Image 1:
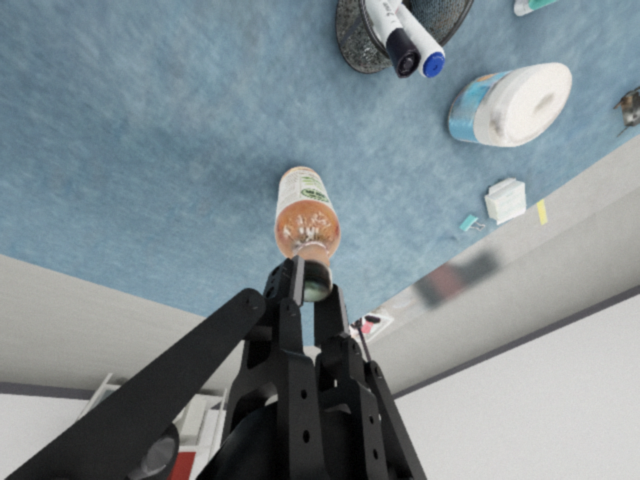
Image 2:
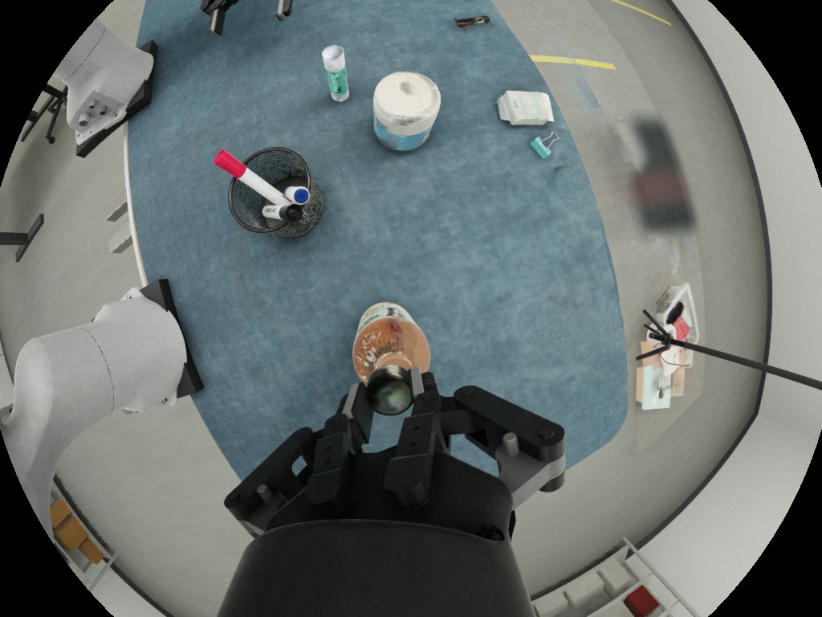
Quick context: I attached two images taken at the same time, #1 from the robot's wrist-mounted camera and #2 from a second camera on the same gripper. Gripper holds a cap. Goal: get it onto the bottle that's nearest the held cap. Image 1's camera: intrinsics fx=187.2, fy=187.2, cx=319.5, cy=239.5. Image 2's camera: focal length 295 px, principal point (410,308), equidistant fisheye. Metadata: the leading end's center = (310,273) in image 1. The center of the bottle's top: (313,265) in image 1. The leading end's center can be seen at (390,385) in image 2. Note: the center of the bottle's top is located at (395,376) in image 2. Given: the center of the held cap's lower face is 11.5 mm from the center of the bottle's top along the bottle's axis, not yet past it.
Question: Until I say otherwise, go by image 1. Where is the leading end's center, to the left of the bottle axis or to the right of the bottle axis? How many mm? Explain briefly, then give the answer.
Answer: Leading end at (310,273), bottle at (313,265)
Gap along the axis ≈ 11.5 mm
Pushed straight on, it lands at (309,263)
Its miss has a component of 3.4 px to the left
Scale that way ≈ 1.28 px/mm
Offset = 3.4 / 1.28 = 2.7 mm
Answer: left, 2.7 mm
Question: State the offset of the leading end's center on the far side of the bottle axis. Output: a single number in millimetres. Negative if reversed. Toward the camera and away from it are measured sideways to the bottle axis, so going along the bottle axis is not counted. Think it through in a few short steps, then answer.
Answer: Image 1: leading end at (310,273), bottle at (313,265)
Image 2: leading end at (390,385), bottle at (395,376)
Let g be the gap along the axis, d the offset away from image 1's camera, and s the offset to the right in image 1
s ≈ -2.7 mm
In image 1 it looks 5.4 mm out along the axis: 0.69 g + 0.73 d + 0.01 s = 5.4
In image 2 it looks -4.3 mm across the axis (right is positive): 0.86 d + 0.52 s = -4.3
Solving: g = 11.4 mm, d = -3.4 mm
Answer: -3.4
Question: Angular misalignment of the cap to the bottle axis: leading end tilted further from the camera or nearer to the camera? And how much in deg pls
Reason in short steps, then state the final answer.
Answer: Leading end at (310,273)
10 mm back along its center line: (310,284)
If it were straight, that would be at (312,284)
The difference has a component of 0.1 px further from the camera
At about 0.99 px/mm, that's 0.1 / 0.99 = 0.1 mm
Its tail end leans asin(0.1 / 10) = 1° that way, so its leading end points nearer to the camera
Answer: nearer, 1 deg
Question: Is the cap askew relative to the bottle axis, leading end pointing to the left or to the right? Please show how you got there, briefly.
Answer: Leading end at (310,273)
10 mm back along its center line: (310,284)
If it were straight, that would be at (312,284)
The difference has a component of 2.2 px to the left
At about 1.47 px/mm, that's 2.2 / 1.47 = 1.5 mm
Its tail end leans asin(1.5 / 10) = 9° that way, so its leading end points to the right
Answer: right
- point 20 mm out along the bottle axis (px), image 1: (316,285)
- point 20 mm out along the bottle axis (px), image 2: (397,388)
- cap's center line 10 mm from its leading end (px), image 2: (390,393)
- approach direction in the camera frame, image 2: [-0.12, -0.12, 0.99]
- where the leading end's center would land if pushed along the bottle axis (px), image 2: (389,378)
